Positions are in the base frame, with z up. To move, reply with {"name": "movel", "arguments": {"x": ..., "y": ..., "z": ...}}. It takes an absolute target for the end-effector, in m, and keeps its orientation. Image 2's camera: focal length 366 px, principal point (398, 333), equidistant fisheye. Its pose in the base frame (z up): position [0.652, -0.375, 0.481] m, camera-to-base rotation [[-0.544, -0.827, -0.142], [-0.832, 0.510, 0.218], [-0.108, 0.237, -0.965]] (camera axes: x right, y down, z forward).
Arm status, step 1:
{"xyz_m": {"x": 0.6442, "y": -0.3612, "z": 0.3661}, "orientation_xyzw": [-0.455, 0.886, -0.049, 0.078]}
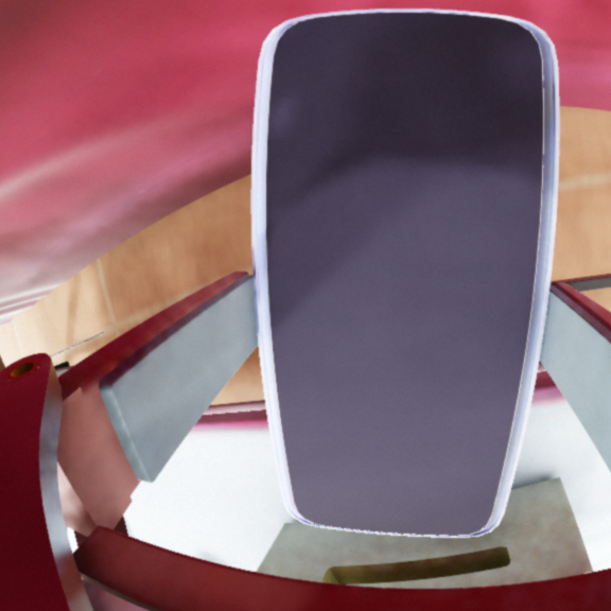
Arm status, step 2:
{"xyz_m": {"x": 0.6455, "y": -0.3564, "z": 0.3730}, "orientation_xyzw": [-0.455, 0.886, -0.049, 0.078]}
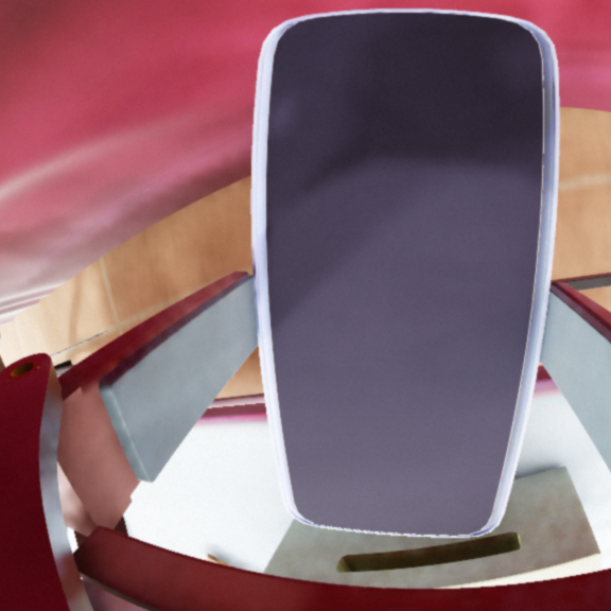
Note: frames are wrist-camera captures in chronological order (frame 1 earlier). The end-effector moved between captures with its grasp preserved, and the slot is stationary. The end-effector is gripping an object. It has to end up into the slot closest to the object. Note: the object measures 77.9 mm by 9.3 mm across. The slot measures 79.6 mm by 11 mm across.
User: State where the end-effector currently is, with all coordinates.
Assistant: {"x": 0.6455, "y": -0.3564, "z": 0.3730}
